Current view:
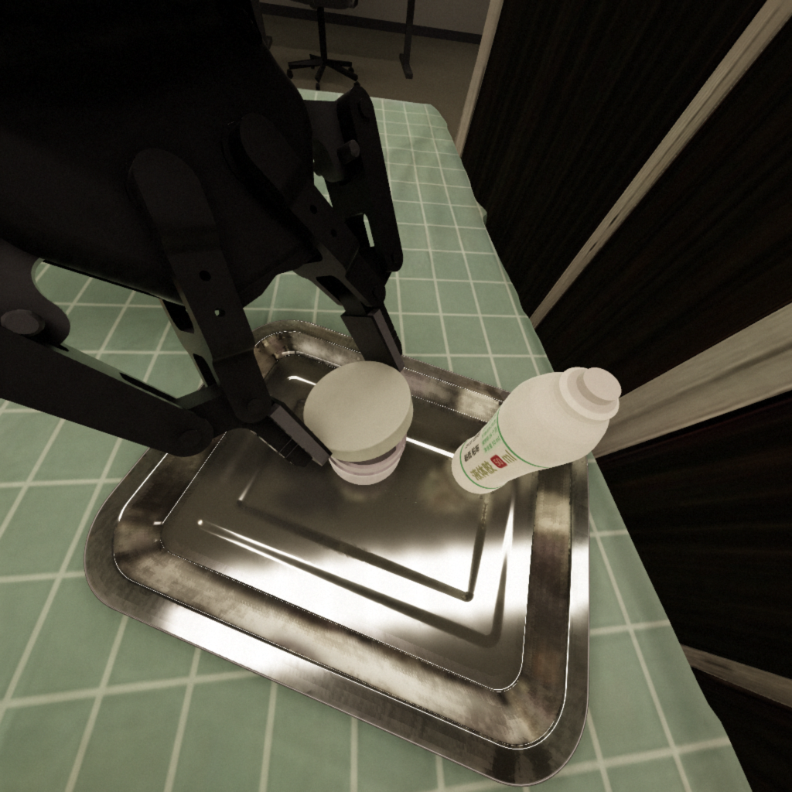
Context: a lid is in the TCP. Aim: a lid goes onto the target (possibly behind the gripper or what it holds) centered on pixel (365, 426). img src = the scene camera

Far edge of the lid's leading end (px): (363, 374)
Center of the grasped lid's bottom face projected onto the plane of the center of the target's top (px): (362, 420)
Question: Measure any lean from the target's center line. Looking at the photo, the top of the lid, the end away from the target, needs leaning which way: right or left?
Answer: right
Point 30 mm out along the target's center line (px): (365, 400)
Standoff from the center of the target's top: 0.0087 m
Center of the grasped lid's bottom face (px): (361, 413)
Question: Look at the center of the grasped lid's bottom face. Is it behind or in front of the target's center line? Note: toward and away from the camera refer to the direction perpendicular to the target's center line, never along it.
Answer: Behind
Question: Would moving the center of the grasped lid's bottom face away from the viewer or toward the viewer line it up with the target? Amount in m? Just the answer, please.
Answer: Toward, 0.0036 m
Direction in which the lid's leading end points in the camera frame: [0.15, 0.59, 0.79]
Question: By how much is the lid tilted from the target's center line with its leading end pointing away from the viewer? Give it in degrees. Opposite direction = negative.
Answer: -10
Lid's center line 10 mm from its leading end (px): (356, 402)
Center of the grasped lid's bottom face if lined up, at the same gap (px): (365, 419)
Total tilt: 17°
